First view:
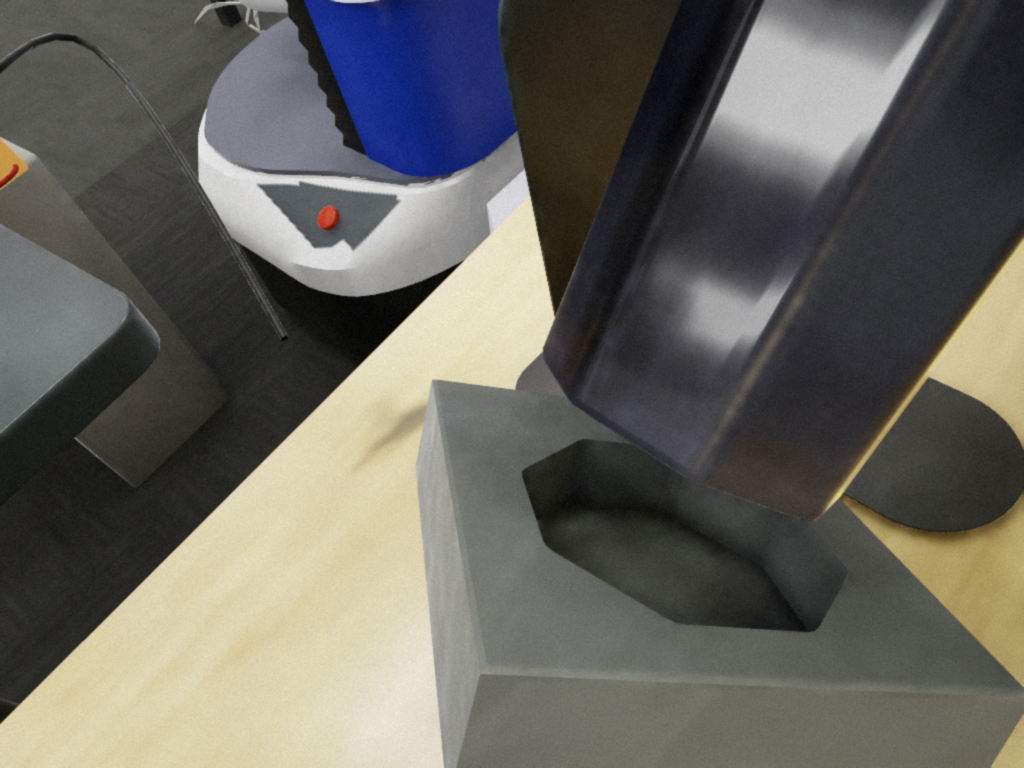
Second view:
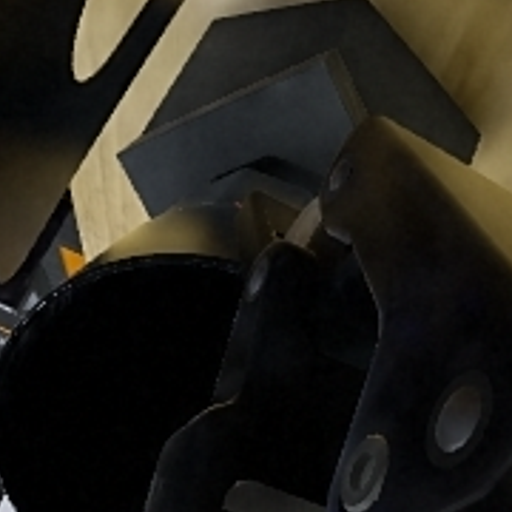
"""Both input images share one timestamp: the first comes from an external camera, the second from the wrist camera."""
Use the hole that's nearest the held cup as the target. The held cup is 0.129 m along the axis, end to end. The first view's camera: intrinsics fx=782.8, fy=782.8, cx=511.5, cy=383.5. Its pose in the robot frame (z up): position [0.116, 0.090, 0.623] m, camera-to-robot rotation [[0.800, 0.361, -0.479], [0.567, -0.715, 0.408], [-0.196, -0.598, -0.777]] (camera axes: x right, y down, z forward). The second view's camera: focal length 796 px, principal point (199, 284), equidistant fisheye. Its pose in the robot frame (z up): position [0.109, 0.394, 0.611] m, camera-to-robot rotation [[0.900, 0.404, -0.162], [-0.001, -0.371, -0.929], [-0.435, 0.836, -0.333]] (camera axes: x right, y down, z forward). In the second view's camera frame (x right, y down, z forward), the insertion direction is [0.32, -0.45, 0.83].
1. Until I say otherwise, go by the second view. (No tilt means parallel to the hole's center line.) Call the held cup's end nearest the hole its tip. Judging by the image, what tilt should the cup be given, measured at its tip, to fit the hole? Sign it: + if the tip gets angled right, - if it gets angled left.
10°
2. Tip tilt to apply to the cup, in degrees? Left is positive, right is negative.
-10°
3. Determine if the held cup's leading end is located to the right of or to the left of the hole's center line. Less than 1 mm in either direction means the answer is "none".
Left
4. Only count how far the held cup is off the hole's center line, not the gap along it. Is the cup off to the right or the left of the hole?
It's off to the left.
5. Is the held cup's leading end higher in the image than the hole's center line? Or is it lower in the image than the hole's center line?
Higher
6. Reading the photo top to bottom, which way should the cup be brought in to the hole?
Toward the bottom
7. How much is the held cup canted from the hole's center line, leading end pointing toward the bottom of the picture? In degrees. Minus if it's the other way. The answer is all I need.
9
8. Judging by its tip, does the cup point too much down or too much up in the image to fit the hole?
down
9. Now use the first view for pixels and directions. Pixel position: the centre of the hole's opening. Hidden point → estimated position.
(680, 520)
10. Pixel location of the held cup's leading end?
(684, 429)
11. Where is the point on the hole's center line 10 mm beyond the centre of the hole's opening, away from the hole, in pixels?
(697, 471)
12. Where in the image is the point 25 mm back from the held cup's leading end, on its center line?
(756, 298)
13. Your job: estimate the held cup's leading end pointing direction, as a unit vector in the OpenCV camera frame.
[-0.41, 0.87, 0.27]
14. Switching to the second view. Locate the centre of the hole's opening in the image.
(276, 236)
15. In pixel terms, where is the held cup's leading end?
(251, 251)
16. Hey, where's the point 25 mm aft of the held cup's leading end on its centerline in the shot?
(243, 275)
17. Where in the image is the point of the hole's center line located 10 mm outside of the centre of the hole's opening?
(268, 248)
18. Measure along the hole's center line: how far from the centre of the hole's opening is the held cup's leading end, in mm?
16.2 mm
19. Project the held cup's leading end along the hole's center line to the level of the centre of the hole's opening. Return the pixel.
(263, 231)
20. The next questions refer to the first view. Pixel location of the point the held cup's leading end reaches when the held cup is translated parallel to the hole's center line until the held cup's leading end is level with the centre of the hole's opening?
(657, 508)
